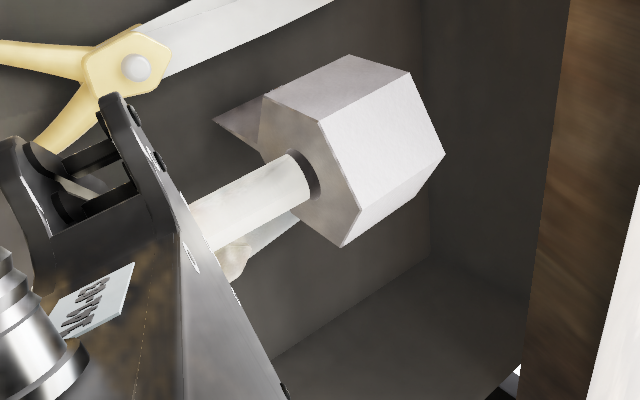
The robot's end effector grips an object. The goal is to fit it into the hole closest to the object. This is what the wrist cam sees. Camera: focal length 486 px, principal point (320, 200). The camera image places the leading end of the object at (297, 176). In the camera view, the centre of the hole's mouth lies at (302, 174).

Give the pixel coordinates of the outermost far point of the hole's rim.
(292, 180)

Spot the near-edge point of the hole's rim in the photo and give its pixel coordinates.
(313, 168)

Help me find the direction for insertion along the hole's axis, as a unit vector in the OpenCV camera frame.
[0.77, -0.48, 0.43]

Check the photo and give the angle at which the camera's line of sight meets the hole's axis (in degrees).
65°

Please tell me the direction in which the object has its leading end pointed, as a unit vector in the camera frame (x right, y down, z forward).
[0.84, -0.47, 0.27]

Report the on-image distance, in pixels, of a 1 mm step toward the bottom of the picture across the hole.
2.7

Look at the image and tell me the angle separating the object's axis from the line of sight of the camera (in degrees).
75°

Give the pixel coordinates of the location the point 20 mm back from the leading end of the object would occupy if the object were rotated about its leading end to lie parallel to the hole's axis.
(252, 203)

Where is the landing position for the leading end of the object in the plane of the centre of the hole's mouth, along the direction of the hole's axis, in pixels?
(301, 174)

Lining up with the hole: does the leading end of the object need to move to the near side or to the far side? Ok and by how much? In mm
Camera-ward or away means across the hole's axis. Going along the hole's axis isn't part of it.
near side, 0.8 mm

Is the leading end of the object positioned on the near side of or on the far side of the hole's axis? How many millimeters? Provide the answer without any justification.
far side, 0.8 mm

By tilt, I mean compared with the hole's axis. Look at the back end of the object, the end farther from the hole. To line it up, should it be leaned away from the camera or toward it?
Toward it
